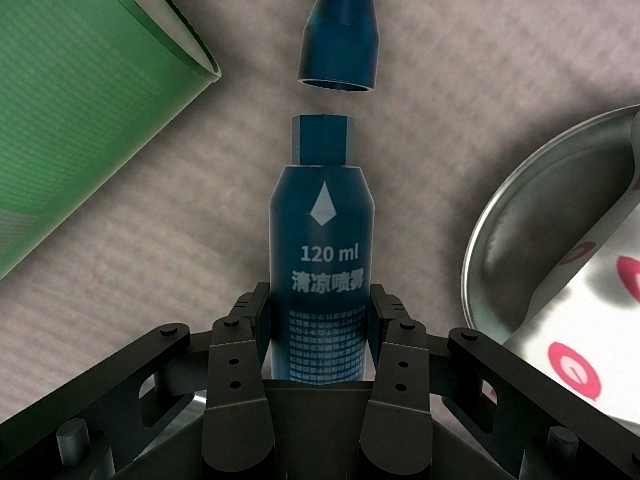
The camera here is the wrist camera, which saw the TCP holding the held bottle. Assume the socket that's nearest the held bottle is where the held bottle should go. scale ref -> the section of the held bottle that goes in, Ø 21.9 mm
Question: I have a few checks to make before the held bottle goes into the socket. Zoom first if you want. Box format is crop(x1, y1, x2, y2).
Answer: crop(140, 10, 460, 330)
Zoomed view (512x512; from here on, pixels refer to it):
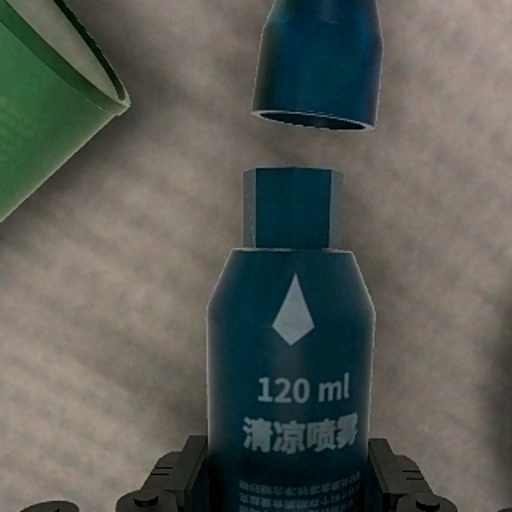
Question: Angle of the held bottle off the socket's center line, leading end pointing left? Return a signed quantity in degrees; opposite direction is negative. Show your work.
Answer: Leading end at [293, 172]
50 mm back along its center line: [289, 377]
If it were straight, that would be at [270, 371]
The difference has a component of 19.0 px right
At about 3.82 px/mm, that's 19.0 / 3.82 = 5.0 mm
Its back end leans asin(5.0 / 50) = 6° that way, so its leading end points left
Answer: 6
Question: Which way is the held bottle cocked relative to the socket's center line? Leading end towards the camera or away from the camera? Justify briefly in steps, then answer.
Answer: If it were straight, the held bottle would be seen about 89° from end-on
It's seen about 84° from end-on
Its back end leans 89 - 84 = 5° towards the camera, so its leading end points away from the camera
Answer: away
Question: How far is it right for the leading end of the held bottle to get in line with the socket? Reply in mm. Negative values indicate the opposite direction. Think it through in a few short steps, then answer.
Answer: Leading end at [293, 172], socket at [313, 121]
Gap along the axis ≈ 11.7 mm
Pushed straight in, it lands at [299, 118]
Its miss has a component of 13.6 px left
Scale that way ≈ 4.33 px/mm
Offset = 13.6 / 4.33 = 3.1 mm
Answer: 3.1
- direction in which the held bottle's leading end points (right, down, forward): [0.02, -0.97, -0.24]
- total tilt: 8 degrees
